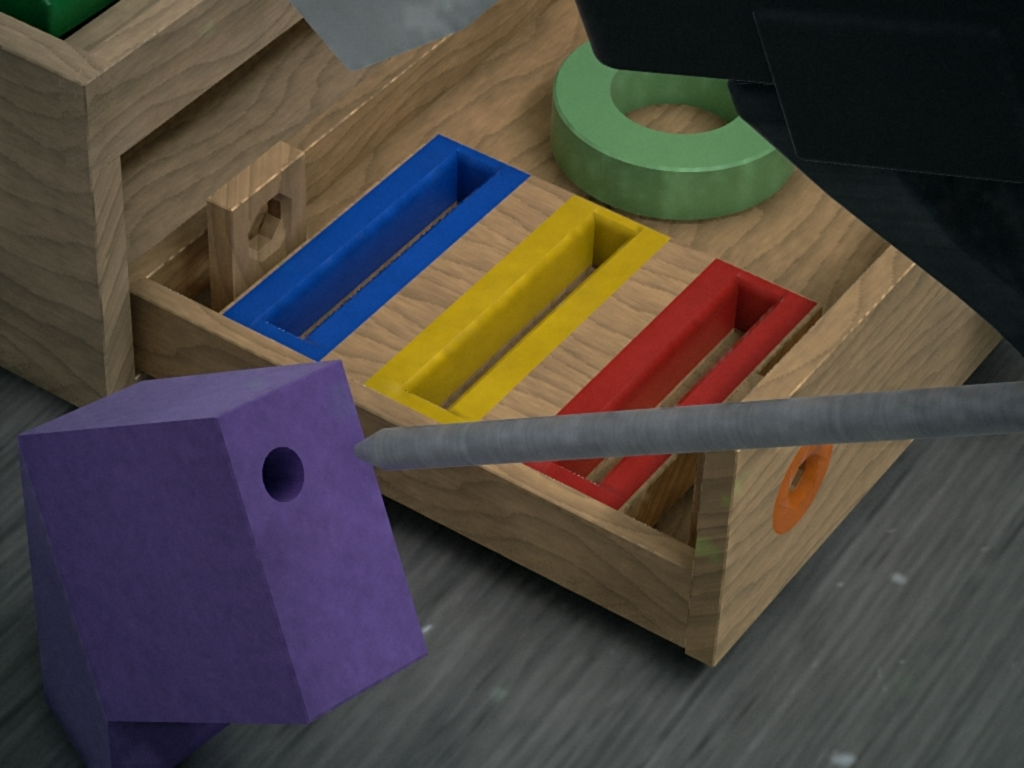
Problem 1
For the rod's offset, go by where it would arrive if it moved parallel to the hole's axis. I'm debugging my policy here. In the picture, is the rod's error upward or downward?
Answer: Upward

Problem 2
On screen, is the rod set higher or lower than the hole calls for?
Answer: higher

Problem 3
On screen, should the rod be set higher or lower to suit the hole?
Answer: lower

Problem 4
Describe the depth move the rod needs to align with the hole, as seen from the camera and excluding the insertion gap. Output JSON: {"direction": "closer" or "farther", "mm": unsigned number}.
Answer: {"direction": "farther", "mm": 2.2}

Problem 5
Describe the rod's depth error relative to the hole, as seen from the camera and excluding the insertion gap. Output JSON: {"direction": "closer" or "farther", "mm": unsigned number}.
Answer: {"direction": "closer", "mm": 2.2}
